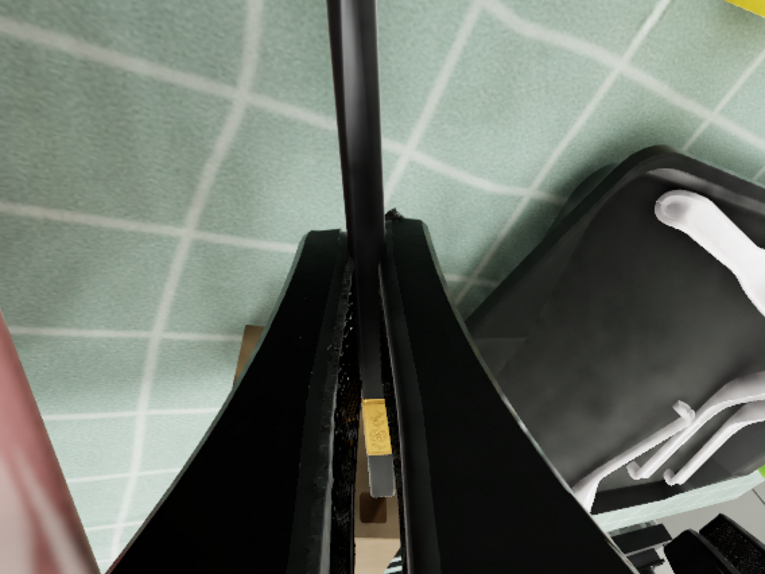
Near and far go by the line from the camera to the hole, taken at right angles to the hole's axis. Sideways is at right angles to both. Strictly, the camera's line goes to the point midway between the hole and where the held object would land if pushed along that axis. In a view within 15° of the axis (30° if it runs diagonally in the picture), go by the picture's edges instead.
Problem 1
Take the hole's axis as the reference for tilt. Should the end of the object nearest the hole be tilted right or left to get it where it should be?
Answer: left

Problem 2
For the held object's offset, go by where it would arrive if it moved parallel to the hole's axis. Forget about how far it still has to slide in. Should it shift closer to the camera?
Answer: Yes
